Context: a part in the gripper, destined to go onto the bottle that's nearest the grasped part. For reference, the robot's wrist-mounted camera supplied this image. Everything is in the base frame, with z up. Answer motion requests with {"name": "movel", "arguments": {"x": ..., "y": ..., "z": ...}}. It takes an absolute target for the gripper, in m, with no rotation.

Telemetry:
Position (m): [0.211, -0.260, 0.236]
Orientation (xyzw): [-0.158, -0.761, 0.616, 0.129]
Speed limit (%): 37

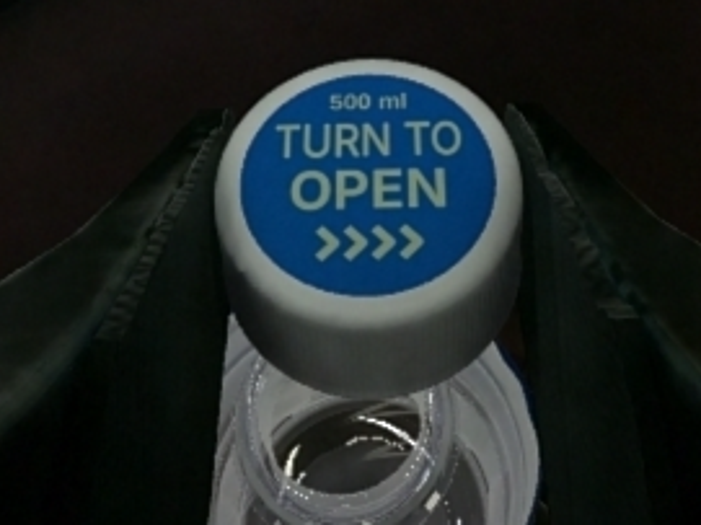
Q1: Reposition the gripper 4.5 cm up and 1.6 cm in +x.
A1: {"name": "movel", "arguments": {"x": 0.227, "y": -0.260, "z": 0.281}}
